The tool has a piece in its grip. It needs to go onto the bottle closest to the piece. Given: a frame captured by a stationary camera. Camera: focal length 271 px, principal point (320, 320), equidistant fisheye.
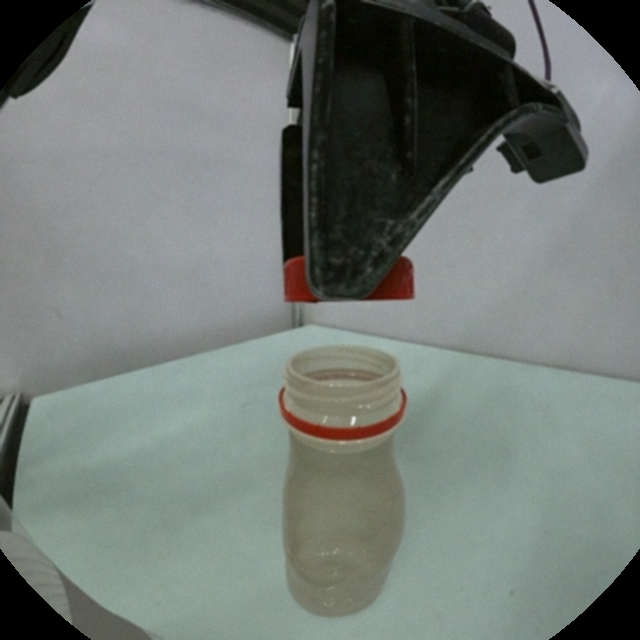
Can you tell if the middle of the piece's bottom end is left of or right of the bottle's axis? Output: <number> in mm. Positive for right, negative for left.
1.6
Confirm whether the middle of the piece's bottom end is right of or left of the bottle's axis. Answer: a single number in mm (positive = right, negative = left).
1.6
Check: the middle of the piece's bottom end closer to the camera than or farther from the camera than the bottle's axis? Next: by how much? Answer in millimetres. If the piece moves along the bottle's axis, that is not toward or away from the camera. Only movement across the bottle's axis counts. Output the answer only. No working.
6.3 mm farther
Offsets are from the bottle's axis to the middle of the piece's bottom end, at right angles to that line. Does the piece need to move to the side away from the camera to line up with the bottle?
No
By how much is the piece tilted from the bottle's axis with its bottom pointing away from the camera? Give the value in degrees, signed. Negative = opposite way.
-7
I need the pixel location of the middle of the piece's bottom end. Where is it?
(349, 299)
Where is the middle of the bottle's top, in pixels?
(343, 360)
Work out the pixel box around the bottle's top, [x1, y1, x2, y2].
[286, 344, 400, 385]
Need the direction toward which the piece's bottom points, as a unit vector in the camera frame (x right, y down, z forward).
[0.03, 1.00, 0.09]
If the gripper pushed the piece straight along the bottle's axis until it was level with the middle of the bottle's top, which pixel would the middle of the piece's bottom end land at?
(348, 354)
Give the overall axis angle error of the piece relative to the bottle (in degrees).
7
